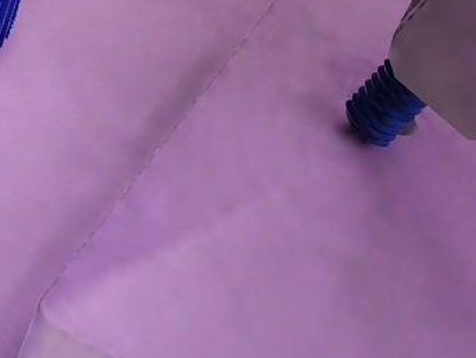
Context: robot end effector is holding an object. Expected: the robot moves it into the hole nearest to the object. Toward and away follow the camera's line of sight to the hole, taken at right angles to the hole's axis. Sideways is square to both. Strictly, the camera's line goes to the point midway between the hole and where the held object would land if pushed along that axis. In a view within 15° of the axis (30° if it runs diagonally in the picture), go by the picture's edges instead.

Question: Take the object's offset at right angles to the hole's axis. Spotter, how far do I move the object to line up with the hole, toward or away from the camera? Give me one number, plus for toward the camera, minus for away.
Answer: -8.5 mm
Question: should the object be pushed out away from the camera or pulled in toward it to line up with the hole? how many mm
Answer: pushed out away from the camera, 8.5 mm
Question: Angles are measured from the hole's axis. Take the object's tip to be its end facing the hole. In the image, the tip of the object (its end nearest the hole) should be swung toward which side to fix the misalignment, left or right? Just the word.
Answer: right
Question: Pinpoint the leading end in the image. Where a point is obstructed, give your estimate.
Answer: (366, 124)
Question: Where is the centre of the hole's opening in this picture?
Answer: (387, 114)
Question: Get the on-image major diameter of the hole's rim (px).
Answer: 64 px
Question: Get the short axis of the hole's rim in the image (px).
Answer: 28 px
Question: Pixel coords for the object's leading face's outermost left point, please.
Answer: (343, 104)
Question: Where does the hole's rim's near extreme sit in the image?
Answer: (380, 127)
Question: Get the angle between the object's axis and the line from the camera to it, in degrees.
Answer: 67 deg
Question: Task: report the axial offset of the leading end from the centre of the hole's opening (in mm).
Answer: 1.3 mm
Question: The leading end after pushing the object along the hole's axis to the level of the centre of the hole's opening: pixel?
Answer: (361, 132)
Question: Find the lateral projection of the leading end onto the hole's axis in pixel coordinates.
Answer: (391, 106)
